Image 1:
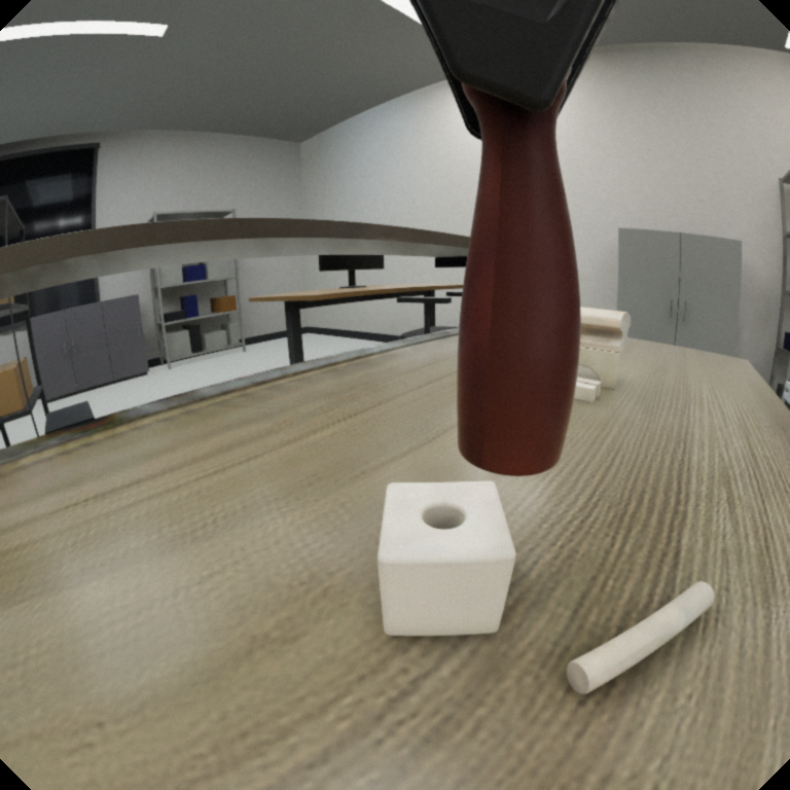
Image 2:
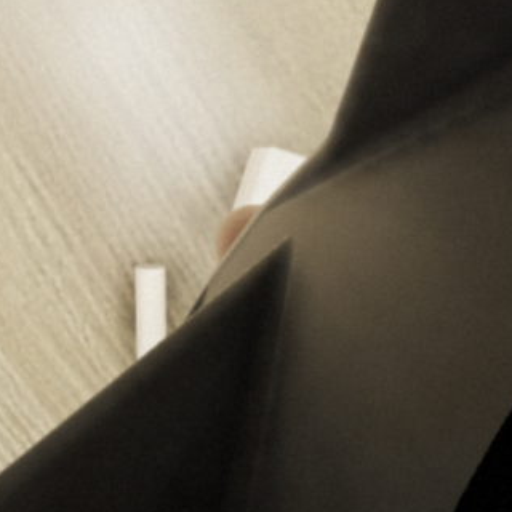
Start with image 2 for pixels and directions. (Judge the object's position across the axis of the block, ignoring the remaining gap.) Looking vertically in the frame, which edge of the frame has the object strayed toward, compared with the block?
The bottom edge

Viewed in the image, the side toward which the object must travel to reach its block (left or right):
Right

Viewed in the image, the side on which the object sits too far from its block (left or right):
Left
